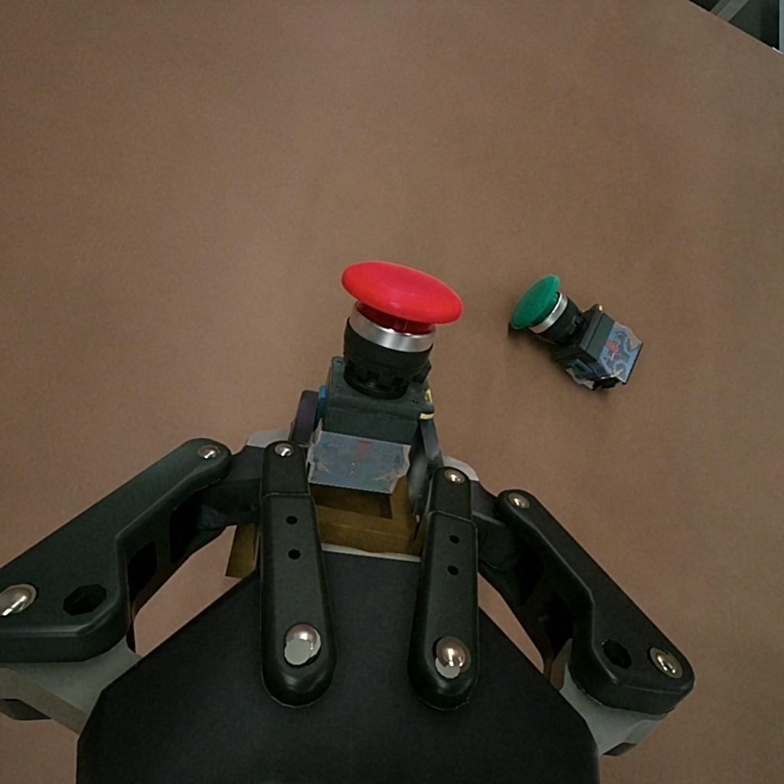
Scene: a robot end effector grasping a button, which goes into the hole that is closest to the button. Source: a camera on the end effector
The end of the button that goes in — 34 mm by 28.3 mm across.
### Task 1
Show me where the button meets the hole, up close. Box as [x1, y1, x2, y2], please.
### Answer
[190, 220, 590, 620]
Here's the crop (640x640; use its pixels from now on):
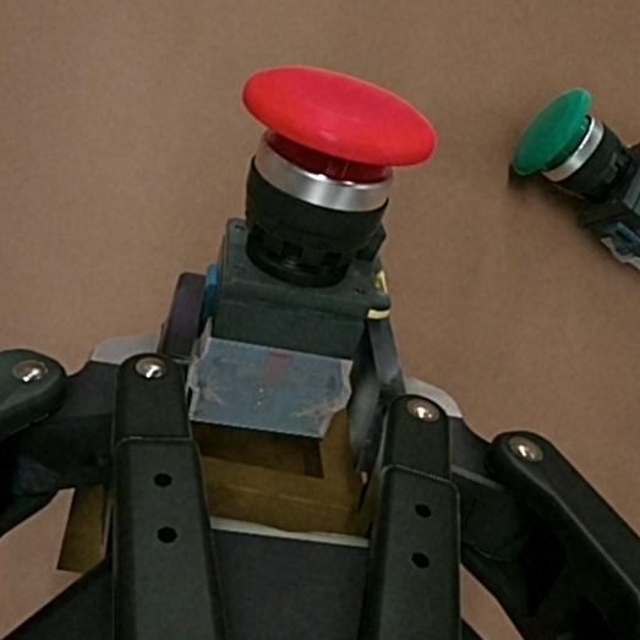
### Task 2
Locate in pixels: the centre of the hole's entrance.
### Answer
(245, 423)
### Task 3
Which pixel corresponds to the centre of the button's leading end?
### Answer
(253, 396)
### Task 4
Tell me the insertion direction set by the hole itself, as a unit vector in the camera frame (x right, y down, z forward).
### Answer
[-0.30, 0.90, 0.33]
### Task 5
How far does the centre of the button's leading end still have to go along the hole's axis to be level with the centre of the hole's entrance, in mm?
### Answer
6.6 mm
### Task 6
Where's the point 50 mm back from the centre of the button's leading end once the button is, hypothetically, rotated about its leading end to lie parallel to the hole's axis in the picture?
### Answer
(312, 211)
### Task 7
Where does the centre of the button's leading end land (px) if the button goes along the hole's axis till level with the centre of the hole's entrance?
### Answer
(247, 417)
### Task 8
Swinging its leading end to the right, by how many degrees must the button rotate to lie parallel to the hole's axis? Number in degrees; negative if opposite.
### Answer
0
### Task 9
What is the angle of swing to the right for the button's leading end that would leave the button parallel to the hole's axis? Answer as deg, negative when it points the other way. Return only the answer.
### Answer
0
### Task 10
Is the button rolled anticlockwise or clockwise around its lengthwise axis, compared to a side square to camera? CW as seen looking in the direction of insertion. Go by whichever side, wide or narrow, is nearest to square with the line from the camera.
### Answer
Anticlockwise
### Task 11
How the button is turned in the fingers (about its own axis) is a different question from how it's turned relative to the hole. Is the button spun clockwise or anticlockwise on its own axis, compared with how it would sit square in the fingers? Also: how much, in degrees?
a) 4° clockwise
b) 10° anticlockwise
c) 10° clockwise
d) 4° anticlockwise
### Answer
d
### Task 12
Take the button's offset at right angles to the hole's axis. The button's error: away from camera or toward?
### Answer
Away from the camera.
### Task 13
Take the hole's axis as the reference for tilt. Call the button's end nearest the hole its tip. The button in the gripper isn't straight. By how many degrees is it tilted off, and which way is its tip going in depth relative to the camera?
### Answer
10°, tip away from the camera
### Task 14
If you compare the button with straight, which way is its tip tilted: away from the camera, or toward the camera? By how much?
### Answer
Away from the camera, 10 degrees
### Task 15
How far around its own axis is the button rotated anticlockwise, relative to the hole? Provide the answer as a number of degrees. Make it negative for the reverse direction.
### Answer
+3
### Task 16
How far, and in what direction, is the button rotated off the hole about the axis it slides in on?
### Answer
3 degrees counterclockwise
